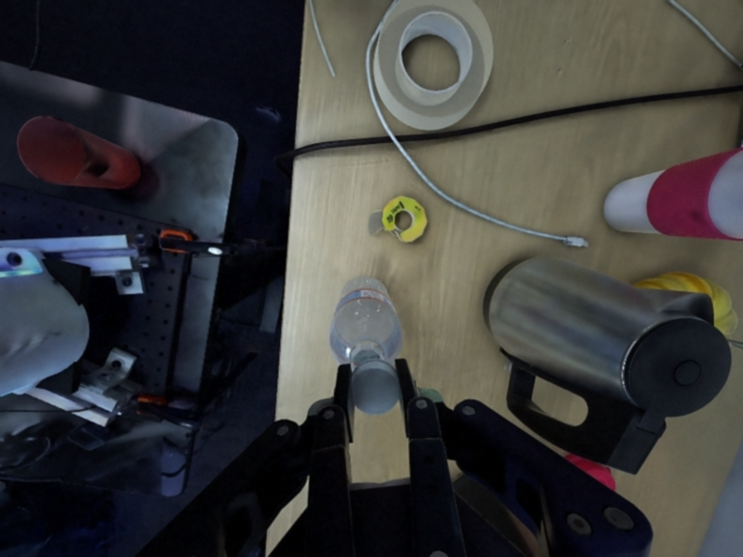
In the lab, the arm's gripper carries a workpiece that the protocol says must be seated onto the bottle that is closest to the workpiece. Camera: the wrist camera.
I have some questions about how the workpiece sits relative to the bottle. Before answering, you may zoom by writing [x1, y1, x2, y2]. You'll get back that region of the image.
[320, 330, 420, 430]
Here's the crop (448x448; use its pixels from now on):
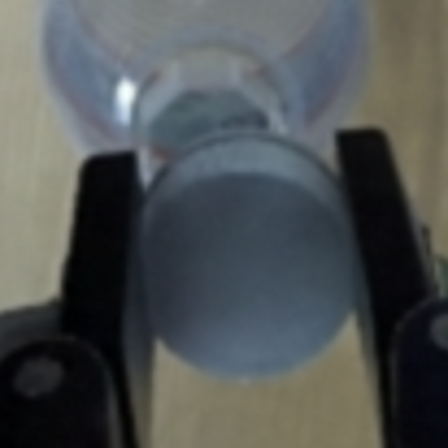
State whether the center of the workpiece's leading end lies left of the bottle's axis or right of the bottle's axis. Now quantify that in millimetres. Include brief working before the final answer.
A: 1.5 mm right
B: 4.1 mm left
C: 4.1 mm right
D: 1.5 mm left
Leading end at (245, 232), bottle at (210, 147)
Gap along the axis ≈ 26.0 mm
Pushed straight on, it lands at (237, 141)
Its miss has a component of 27.2 px right
Scale that way ≈ 6.56 px/mm
Offset = 27.2 / 6.56 = 4.1 mm
So: C
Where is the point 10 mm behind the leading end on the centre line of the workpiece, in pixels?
(246, 268)
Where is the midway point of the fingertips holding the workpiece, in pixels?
(241, 202)
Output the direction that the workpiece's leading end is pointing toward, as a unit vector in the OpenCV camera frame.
[-0.01, -0.07, 1.00]
